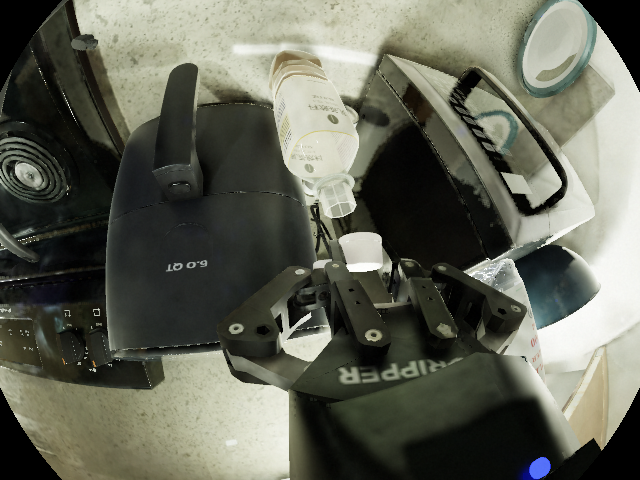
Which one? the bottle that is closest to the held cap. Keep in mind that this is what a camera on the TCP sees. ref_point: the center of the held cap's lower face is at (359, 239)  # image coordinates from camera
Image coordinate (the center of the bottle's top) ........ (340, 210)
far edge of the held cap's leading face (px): (361, 245)
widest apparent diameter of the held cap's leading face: 43 px
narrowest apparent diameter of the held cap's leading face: 13 px
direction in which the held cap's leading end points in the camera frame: [-0.01, -0.95, 0.31]
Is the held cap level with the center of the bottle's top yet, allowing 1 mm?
no
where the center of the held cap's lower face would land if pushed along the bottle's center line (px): (349, 207)
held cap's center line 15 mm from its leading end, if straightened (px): (366, 259)
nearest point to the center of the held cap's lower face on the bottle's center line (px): (350, 241)
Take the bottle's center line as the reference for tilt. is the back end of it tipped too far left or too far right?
left
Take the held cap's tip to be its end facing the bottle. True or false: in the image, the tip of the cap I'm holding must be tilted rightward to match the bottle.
False
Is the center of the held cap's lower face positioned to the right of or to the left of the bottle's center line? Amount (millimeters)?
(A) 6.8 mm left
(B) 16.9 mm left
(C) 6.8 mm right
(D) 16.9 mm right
C
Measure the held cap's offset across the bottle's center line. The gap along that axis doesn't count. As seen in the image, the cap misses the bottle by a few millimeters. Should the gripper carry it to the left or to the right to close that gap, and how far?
To the left, 6.8 mm
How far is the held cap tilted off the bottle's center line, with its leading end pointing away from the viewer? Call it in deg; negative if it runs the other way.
-1
